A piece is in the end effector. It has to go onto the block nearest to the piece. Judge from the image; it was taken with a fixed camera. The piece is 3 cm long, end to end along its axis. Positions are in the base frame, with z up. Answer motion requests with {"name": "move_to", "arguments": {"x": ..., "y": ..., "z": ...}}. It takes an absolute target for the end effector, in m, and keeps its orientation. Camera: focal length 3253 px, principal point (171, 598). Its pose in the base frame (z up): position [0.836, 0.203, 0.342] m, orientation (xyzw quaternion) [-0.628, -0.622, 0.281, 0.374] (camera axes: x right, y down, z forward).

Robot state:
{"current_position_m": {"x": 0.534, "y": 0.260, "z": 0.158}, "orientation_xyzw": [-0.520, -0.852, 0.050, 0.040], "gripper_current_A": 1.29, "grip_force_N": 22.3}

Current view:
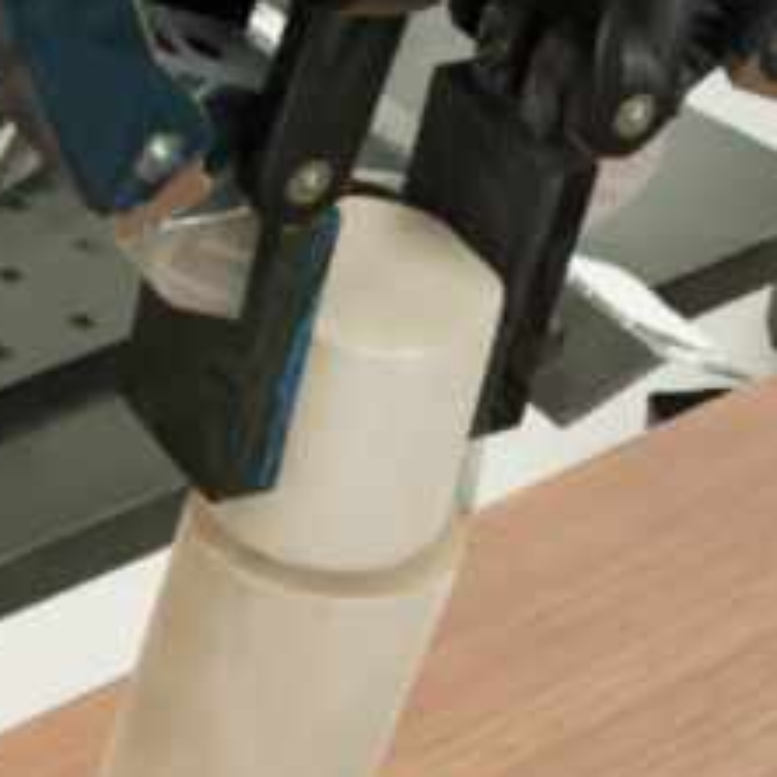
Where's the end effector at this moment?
{"x": 0.534, "y": 0.260, "z": 0.158}
